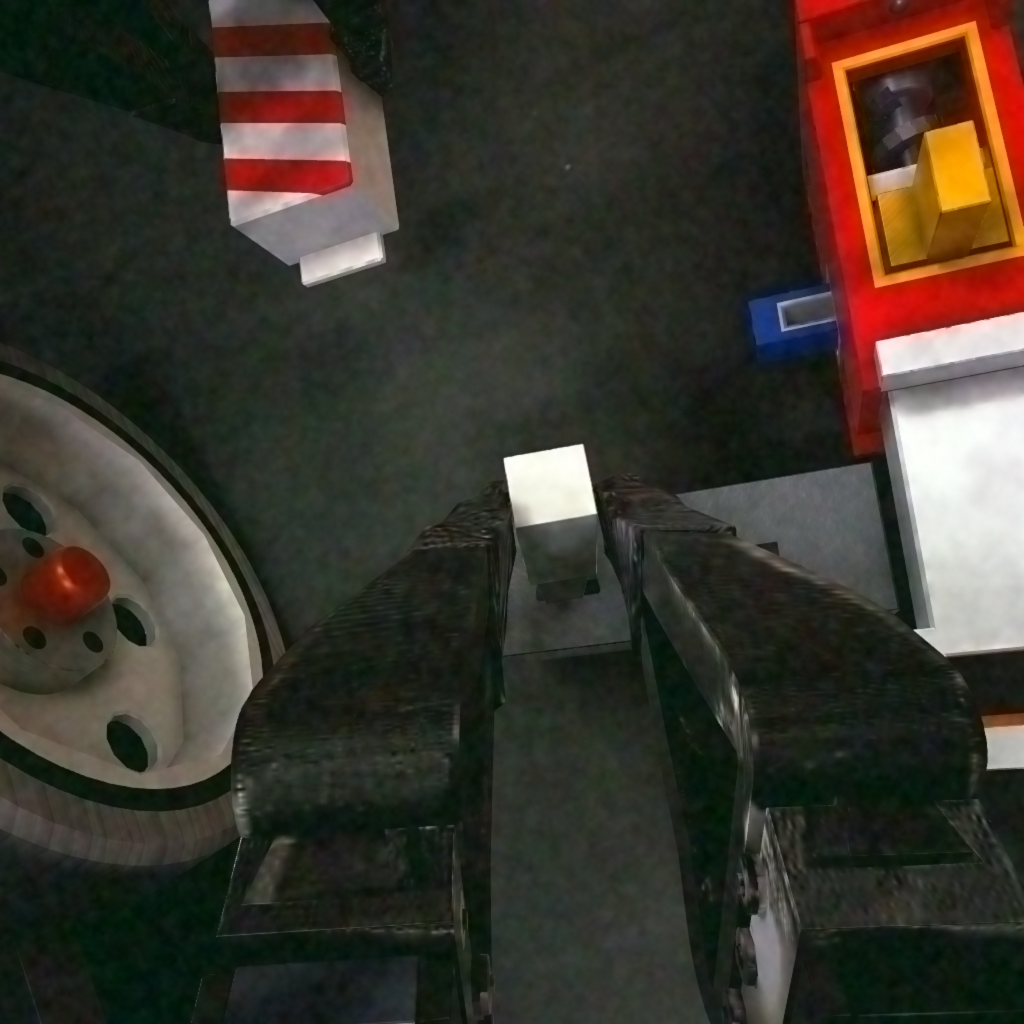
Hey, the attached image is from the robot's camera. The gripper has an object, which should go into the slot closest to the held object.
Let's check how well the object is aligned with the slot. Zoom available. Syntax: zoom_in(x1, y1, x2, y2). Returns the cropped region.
zoom_in(430, 460, 660, 690)
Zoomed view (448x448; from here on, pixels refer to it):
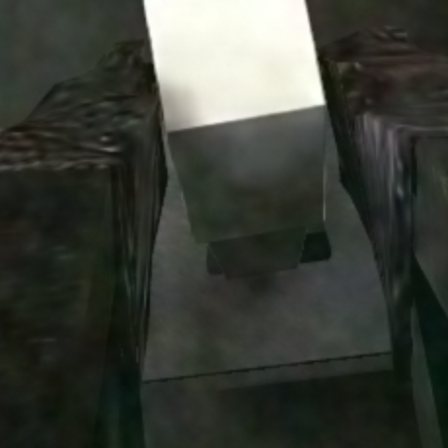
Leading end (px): [259, 258]
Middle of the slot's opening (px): [265, 239]
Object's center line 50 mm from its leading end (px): [241, 114]
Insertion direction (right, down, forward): [0.33, 0.16, 0.93]
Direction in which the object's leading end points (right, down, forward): [0.09, 0.33, 0.94]
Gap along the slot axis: 4.1 mm
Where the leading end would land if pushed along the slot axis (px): [269, 260]
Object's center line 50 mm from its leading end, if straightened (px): [104, 214]
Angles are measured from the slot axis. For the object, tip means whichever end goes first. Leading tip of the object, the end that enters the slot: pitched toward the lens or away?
Away
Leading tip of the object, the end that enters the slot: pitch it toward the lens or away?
Toward the lens
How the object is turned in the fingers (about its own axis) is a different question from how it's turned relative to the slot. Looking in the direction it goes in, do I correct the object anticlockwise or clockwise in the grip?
clockwise
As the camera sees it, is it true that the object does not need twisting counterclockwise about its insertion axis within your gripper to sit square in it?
Yes
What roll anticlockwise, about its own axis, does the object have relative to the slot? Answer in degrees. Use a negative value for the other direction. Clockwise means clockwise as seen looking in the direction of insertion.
+5
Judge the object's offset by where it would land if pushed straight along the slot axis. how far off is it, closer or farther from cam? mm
closer, 1.2 mm
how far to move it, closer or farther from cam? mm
farther, 1.2 mm
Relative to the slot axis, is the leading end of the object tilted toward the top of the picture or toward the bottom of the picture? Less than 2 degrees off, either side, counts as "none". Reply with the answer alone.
Down
